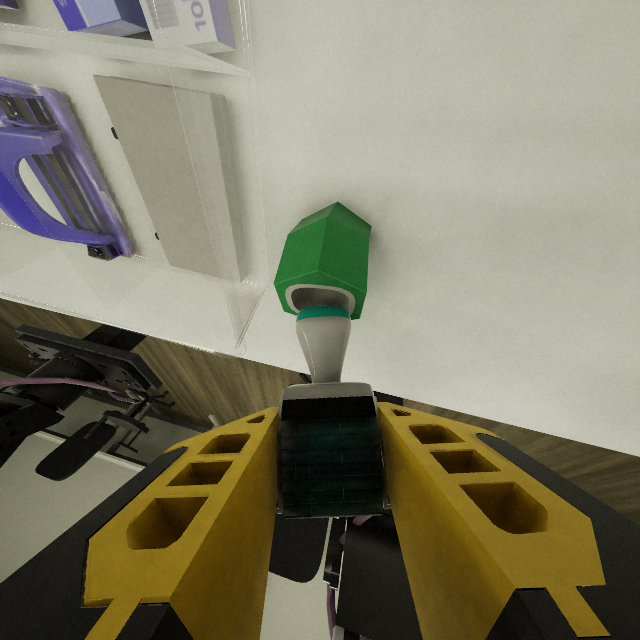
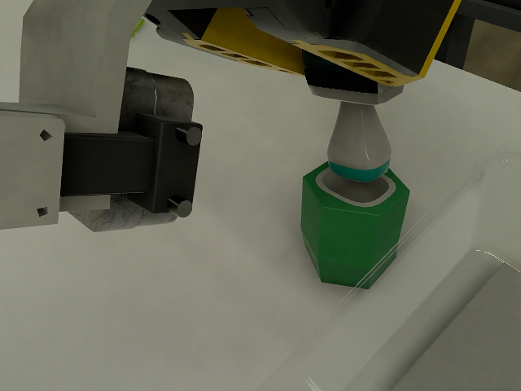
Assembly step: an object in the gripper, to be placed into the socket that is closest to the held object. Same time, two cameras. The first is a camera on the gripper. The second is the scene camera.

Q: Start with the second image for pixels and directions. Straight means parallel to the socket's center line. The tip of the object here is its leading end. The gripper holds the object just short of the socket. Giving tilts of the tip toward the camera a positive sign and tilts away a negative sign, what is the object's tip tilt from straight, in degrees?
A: +5°
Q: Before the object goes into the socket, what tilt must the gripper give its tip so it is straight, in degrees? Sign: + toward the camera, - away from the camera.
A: -5°
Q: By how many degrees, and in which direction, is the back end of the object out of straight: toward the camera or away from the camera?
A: 5°, away from the camera
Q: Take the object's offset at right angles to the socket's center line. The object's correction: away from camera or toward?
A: Toward the camera.
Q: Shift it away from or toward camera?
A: Toward
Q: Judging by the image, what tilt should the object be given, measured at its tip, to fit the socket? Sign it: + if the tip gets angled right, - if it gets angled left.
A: -9°
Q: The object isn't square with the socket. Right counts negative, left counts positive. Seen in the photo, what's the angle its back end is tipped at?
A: 9°
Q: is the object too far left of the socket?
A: no
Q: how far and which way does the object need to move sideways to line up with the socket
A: 1.3 mm left
